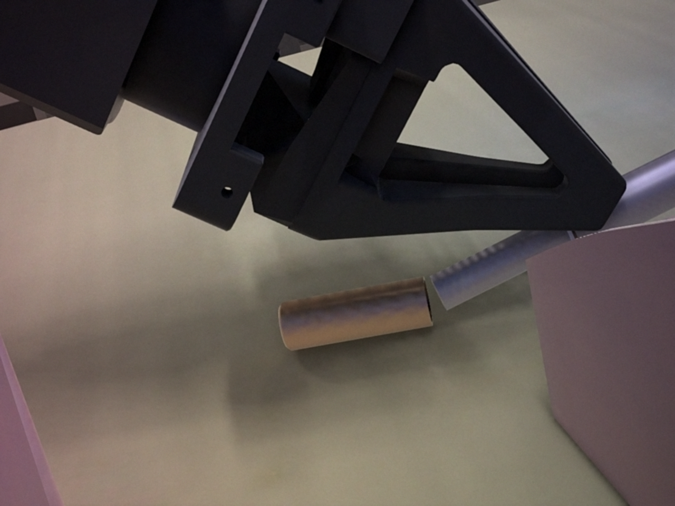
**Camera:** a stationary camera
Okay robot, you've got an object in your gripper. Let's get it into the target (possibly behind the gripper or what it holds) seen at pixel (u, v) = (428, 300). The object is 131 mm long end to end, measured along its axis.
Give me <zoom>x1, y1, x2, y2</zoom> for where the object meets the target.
<zoom>380, 180, 580, 380</zoom>
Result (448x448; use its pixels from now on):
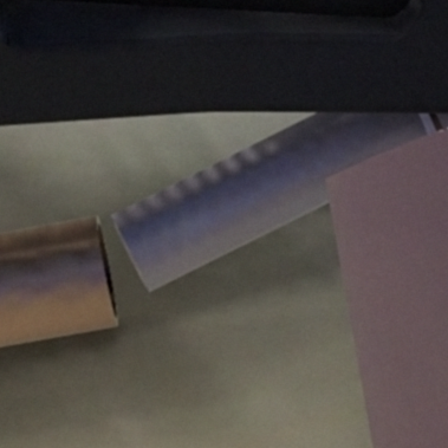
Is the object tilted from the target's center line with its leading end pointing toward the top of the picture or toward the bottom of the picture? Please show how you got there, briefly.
Leading end at (129, 254)
30 mm back along its center line: (361, 139)
If it were straight, that would be at (387, 207)
The difference has a component of 72.1 px toward the top of the picture
At about 8.66 px/mm, that's 72.1 / 8.66 = 8.3 mm
Its back end leans asin(8.3 / 30) = 16° that way, so its leading end points toward the bottom of the picture
So: Down
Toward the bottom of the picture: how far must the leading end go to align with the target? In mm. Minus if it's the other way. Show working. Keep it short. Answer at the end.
Leading end at (129, 254), target at (107, 270)
Gap along the axis ≈ 2.9 mm
Pushed straight in, it lands at (104, 258)
Its miss has a component of 12.4 px toward the top of the picture
Scale that way ≈ 8.58 px/mm
Offset = 12.4 / 8.58 = 1.4 mm
So: 1.4
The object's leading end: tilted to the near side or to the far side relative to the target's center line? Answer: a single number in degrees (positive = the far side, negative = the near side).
-5
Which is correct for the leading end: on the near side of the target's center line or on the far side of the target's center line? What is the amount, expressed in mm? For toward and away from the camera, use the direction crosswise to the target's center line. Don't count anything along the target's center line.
Hard to tell from this view: somewhere between 9.0 mm to the near side and 1.0 mm to the far side. I'd look again from closer, or from another side.
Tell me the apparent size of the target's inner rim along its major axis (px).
97 px
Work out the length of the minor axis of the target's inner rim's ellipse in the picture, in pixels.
6 px
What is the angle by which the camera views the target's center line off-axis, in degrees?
87°
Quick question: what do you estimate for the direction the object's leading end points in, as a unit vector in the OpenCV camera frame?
[-0.90, 0.44, 0.02]
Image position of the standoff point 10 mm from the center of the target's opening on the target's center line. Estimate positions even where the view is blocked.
(192, 255)
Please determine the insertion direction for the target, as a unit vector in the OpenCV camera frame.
[-0.97, 0.18, 0.13]
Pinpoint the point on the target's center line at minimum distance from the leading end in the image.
(132, 266)
